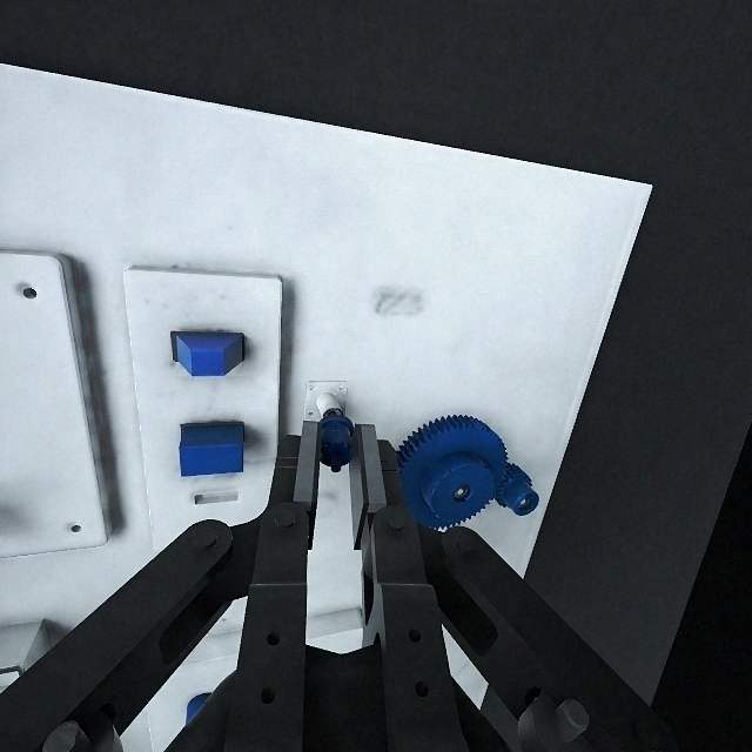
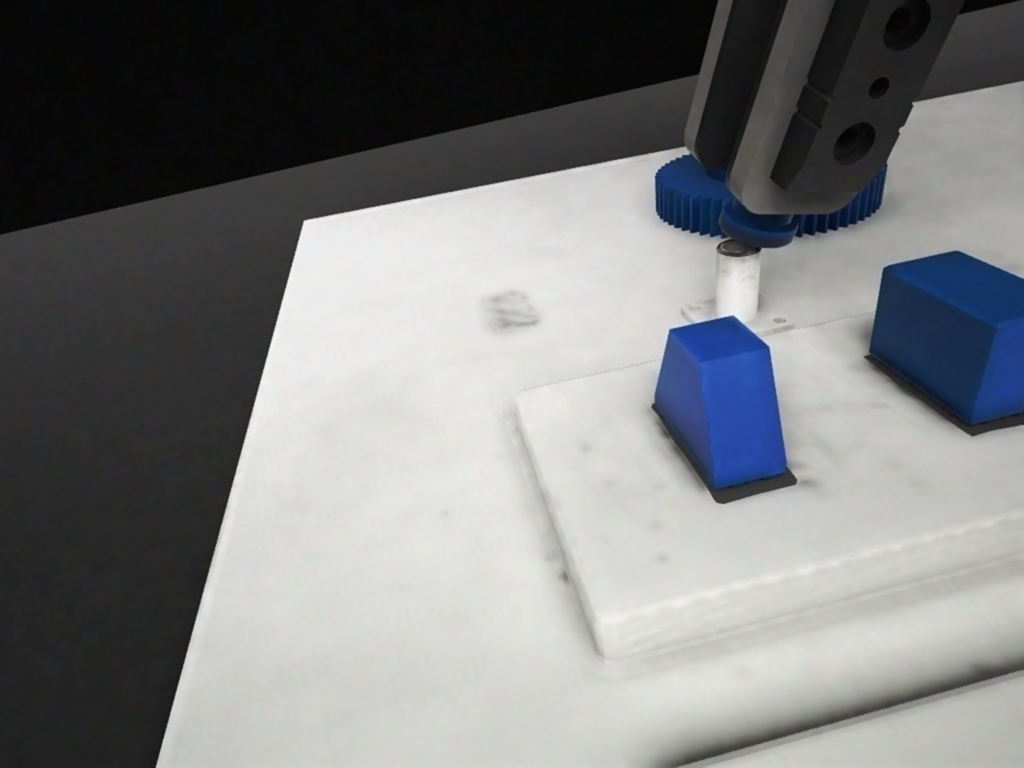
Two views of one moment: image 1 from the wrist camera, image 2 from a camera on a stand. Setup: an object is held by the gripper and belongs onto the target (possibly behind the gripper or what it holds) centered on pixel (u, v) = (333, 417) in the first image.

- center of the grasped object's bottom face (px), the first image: (335, 427)
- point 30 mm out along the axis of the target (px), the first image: (352, 460)
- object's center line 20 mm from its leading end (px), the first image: (335, 465)
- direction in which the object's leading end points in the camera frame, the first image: [-0.10, -0.56, 0.83]
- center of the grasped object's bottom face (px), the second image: (754, 231)
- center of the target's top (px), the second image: (738, 245)
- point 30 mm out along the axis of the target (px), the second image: (746, 80)
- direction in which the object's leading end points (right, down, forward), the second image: [-0.09, 0.77, 0.64]
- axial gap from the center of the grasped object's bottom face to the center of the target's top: 2.1 mm
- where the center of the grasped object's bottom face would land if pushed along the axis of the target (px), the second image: (754, 241)
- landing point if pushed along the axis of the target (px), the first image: (334, 425)
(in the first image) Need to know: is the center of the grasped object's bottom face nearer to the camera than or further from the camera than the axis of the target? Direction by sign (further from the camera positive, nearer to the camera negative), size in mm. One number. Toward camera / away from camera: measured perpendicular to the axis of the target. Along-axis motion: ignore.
3.3
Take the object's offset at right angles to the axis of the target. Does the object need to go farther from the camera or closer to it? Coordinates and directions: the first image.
Closer to the camera, by 3.3 mm.
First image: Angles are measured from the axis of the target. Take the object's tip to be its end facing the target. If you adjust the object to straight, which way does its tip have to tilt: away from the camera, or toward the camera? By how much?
Away from the camera, 7 degrees
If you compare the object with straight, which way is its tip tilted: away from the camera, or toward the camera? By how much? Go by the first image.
Toward the camera, 7 degrees
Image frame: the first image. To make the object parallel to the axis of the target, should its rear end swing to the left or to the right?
right
